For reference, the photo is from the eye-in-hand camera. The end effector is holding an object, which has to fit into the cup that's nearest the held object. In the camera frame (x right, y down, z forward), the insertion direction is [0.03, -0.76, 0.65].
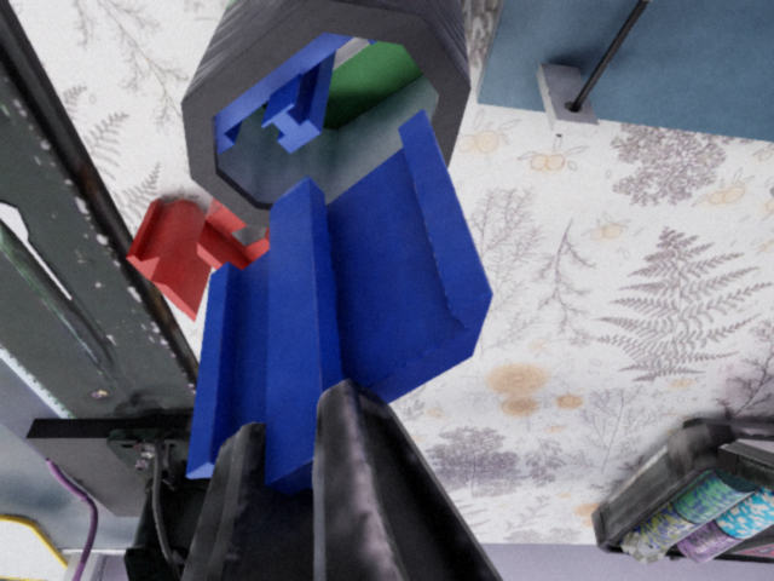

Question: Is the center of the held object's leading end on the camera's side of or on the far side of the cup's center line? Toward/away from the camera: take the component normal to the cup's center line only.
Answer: camera's side

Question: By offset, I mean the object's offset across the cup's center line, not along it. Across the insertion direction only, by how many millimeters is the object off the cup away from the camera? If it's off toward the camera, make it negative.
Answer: -11.9 mm

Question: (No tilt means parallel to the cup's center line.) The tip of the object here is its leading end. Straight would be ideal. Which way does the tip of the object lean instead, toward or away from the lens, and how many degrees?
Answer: Away from the lens, 6°

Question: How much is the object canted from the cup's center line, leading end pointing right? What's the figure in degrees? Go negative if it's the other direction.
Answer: -8

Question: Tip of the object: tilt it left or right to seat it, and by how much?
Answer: Right by 8°

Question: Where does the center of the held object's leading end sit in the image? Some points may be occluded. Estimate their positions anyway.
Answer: (315, 206)

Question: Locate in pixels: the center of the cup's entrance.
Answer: (319, 137)

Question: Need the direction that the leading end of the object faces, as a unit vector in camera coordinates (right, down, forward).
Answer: [-0.13, -0.70, 0.70]

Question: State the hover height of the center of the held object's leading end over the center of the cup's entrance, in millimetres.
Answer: 46.1

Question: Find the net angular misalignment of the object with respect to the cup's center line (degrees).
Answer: 10
